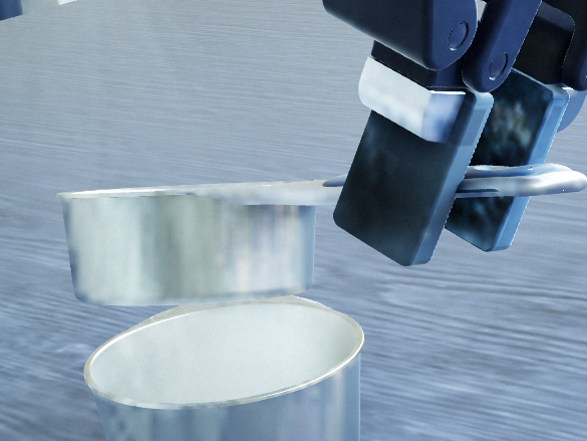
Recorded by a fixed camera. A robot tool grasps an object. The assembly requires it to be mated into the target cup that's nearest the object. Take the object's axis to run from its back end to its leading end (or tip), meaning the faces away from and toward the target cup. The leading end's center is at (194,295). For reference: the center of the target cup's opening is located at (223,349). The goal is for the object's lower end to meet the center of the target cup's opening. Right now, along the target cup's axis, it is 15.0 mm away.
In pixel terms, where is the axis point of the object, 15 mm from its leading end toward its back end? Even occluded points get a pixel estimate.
(191,230)
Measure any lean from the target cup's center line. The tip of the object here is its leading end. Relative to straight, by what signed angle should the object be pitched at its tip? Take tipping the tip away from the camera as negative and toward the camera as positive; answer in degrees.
-14°
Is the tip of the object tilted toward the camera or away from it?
toward
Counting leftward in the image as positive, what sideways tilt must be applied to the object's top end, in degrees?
5°
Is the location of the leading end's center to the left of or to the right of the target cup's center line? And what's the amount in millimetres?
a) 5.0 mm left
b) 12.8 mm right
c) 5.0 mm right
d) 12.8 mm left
a
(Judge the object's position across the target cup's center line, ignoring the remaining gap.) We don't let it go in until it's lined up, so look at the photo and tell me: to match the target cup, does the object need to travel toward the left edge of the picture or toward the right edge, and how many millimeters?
Toward the right edge, 5.0 mm
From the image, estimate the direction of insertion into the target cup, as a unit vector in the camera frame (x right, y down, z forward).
[0.11, 0.94, 0.31]
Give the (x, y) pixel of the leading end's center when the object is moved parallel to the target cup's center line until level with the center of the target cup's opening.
(203,355)
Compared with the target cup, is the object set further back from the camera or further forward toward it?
Further forward
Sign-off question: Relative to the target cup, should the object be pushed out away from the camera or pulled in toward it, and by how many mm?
Out away from the camera, 2.1 mm
